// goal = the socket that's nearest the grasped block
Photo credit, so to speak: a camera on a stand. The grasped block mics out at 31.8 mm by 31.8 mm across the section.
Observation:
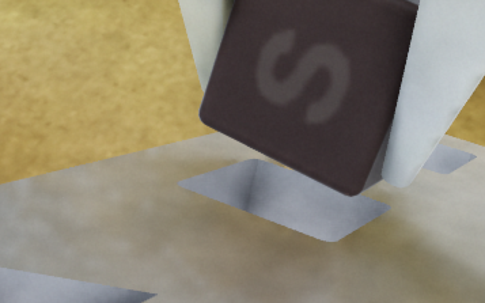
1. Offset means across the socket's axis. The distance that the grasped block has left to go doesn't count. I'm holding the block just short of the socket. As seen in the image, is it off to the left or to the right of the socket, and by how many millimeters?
To the right, 1.0 mm
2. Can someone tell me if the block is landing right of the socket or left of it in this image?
It's landing right of it.
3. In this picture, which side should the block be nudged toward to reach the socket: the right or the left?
It should be nudged toward the left.
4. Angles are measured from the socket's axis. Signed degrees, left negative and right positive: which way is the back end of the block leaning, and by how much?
+7.6°
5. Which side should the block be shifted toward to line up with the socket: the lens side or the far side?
the far side
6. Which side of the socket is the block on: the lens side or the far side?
the lens side
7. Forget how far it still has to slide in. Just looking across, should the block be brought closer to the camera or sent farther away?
farther away
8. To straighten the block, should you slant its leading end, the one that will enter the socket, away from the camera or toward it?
toward
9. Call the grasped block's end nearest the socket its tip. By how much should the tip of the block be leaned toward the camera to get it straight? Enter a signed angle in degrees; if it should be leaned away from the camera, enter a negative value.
3.0°
